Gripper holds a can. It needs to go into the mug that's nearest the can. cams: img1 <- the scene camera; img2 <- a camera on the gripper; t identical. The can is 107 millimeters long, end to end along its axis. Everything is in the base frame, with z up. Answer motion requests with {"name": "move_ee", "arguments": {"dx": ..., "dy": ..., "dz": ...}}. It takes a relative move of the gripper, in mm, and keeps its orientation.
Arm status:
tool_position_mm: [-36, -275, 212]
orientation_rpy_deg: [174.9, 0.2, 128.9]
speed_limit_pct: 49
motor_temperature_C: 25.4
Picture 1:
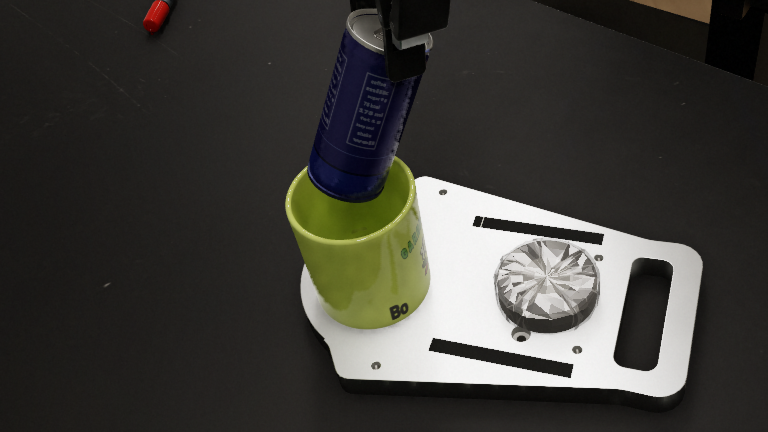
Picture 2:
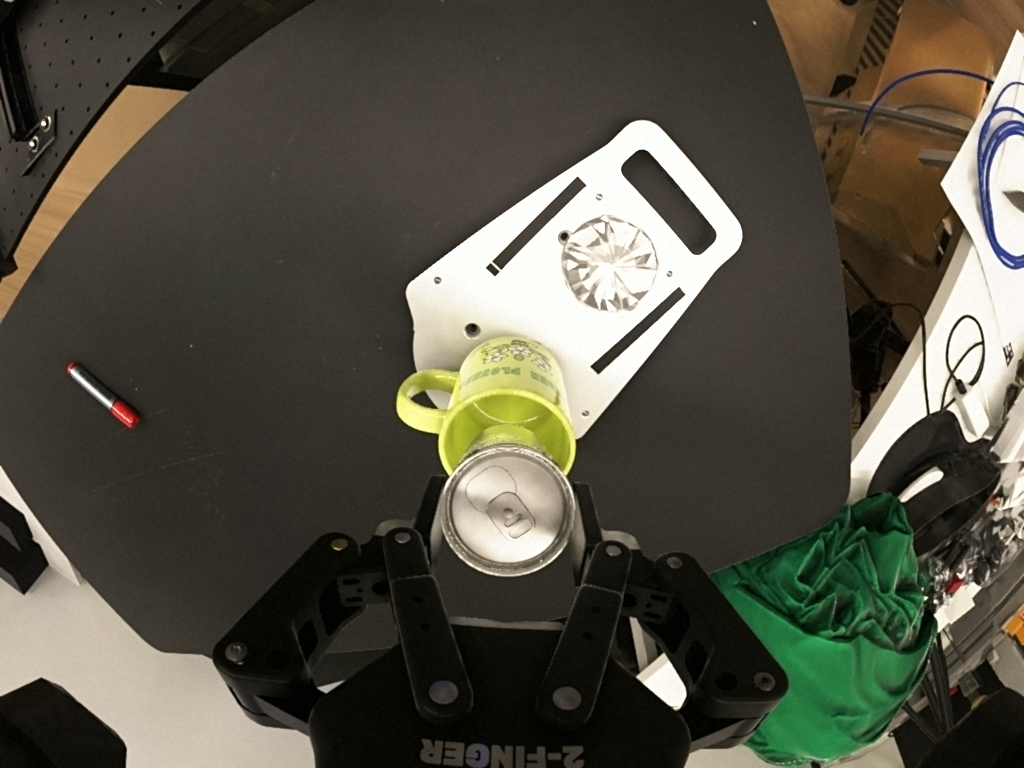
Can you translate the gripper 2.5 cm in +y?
{"name": "move_ee", "arguments": {"dx": 0, "dy": 25, "dz": 0}}
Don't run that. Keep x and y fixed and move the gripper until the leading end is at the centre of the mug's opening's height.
{"name": "move_ee", "arguments": {"dx": 0, "dy": 0, "dz": -14}}
